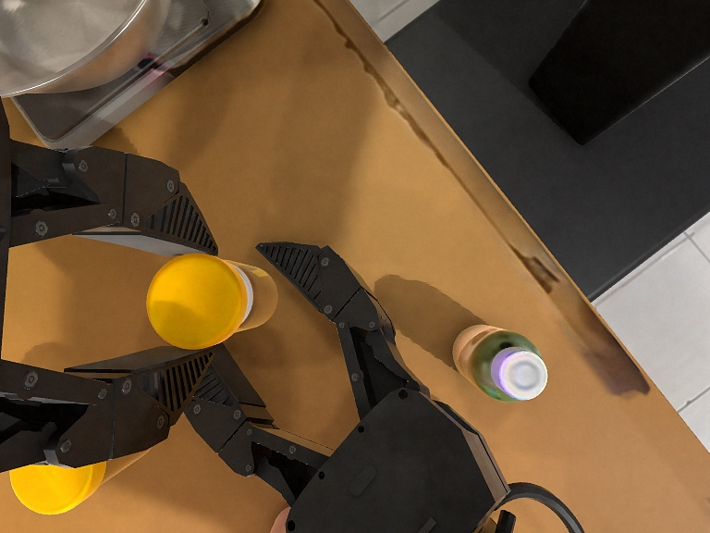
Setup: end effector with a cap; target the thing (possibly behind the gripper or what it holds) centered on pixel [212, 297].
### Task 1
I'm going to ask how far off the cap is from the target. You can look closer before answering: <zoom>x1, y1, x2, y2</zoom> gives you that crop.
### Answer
<zoom>130, 230, 280, 380</zoom>
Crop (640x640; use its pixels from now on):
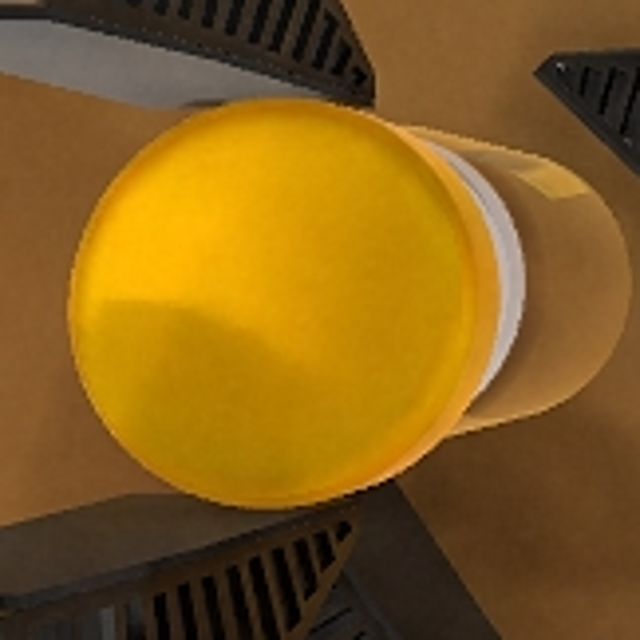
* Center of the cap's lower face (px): (309, 300)
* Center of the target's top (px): (350, 285)
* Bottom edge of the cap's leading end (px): (305, 498)
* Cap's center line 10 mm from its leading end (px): (274, 300)
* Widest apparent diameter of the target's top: 321 px
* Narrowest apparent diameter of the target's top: 306 px
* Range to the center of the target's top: 22.8 cm
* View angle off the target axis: 21.7°
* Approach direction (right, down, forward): [0.04, 0.07, 1.00]
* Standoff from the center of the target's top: 13.1 mm
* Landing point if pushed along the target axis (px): (353, 299)
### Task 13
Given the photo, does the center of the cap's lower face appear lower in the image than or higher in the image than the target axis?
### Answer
Lower
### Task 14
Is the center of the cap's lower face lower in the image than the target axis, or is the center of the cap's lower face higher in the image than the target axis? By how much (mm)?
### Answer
Lower, 1.8 mm
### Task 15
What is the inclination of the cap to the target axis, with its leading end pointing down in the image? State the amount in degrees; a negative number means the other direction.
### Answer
+0.9
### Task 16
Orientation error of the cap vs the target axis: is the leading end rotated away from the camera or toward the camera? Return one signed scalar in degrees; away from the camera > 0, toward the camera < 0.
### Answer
+2.0
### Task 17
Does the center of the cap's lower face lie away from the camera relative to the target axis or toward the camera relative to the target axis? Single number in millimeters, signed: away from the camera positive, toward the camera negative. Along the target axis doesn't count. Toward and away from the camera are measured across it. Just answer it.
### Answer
-0.4
